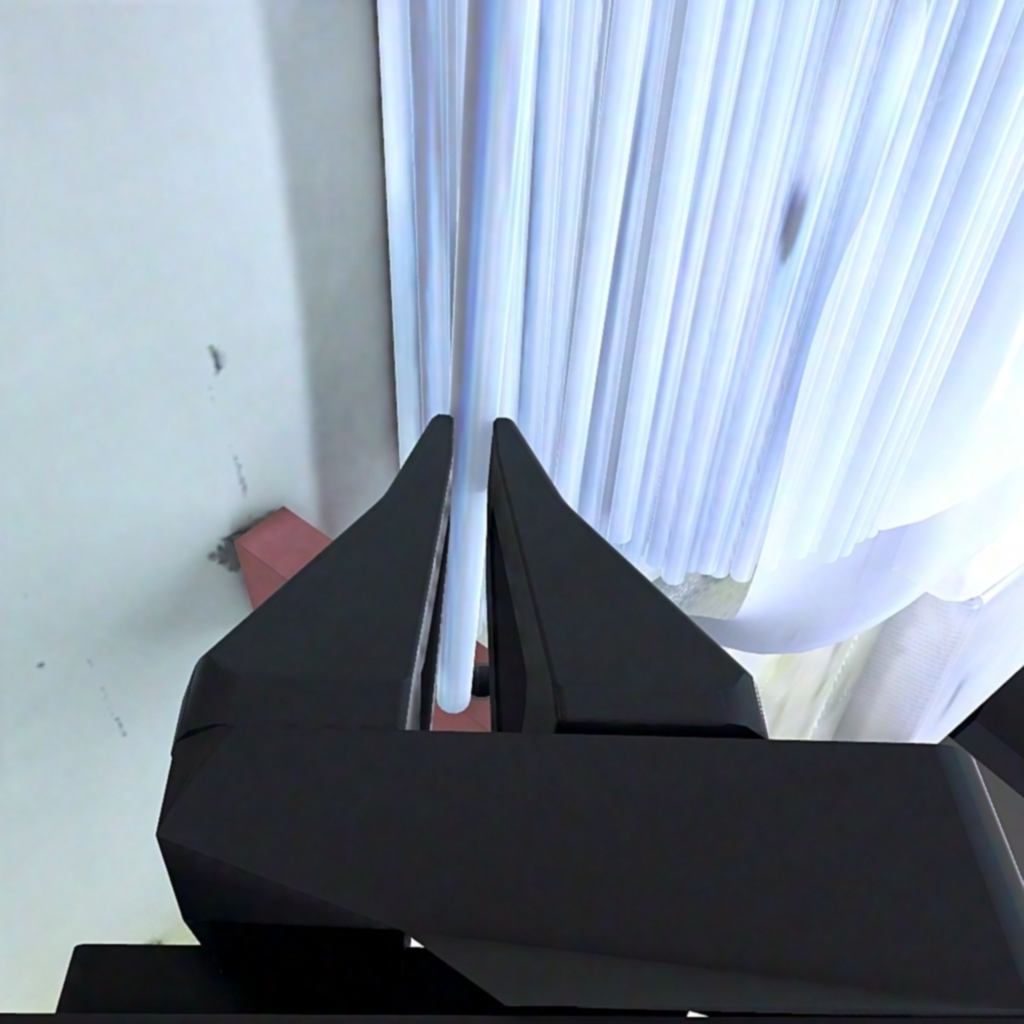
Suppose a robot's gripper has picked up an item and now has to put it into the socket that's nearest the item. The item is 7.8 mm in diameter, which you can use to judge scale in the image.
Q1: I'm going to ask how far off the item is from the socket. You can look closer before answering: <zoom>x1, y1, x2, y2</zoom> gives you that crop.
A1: <zoom>360, 610, 550, 800</zoom>
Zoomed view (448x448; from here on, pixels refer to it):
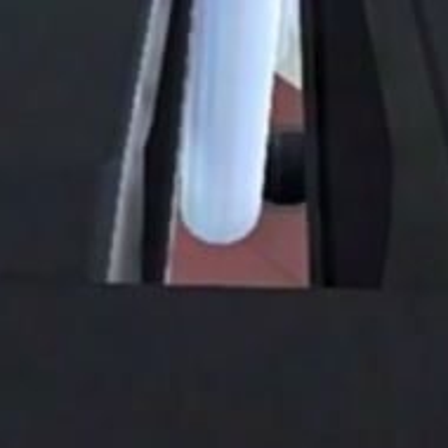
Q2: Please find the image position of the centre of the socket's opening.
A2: [287, 167]
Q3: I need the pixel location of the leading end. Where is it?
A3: [220, 210]
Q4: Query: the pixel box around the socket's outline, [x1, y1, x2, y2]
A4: [243, 131, 331, 205]
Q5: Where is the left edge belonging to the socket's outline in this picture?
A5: [242, 169]
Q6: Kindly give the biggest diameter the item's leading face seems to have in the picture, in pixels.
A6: 79 px
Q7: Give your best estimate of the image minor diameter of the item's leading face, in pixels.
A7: 70 px
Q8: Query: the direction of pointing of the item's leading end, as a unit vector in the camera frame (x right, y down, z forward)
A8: [-0.08, 0.64, 0.77]
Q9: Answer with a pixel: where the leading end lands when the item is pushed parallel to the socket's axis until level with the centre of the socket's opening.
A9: [221, 229]
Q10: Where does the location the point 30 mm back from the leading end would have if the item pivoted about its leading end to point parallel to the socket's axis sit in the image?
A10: [209, 21]
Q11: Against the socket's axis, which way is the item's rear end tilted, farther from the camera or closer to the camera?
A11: Closer
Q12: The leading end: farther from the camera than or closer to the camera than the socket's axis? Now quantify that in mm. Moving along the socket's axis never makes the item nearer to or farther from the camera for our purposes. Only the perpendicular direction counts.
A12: Closer, 6.9 mm
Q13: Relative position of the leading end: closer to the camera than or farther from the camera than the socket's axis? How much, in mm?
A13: Closer, 6.9 mm
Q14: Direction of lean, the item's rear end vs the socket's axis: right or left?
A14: Right
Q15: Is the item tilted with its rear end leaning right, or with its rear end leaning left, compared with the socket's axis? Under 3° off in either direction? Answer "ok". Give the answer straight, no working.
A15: Right
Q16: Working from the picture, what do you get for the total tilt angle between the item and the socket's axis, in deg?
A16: 5.9°
